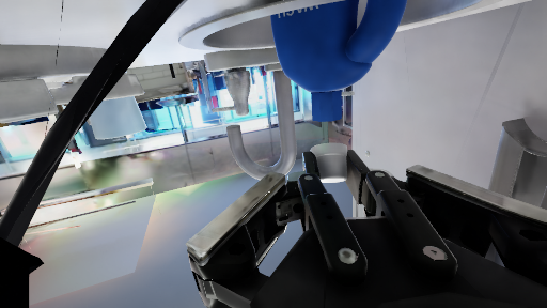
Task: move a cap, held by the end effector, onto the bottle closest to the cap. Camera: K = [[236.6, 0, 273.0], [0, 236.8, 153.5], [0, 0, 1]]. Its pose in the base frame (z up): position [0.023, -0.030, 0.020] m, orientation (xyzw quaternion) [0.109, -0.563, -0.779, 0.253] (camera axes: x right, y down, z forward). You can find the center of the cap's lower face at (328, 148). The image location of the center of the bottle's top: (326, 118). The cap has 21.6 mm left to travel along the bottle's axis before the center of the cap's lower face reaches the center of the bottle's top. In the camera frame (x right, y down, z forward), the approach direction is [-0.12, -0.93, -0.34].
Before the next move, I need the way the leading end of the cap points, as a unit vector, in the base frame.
[-0.37, 0.46, -0.80]
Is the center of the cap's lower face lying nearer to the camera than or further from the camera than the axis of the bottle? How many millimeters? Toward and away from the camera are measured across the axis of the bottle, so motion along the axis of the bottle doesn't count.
Unclear from this view: somewhere between 8.0 mm nearer and 6.0 mm further. I'd look again from closer, or from another side.
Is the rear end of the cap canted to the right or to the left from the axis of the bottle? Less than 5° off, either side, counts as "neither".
neither
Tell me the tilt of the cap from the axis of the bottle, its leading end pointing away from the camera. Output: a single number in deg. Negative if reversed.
36.3
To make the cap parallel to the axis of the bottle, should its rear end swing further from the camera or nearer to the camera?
Further
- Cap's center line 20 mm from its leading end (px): (330, 176)
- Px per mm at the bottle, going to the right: 1.5
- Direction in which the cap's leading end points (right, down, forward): [-0.02, -0.96, 0.27]
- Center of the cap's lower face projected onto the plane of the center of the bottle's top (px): (327, 118)
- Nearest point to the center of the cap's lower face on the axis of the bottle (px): (328, 148)
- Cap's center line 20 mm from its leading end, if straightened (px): (329, 173)
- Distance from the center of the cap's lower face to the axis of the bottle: 0.3 mm
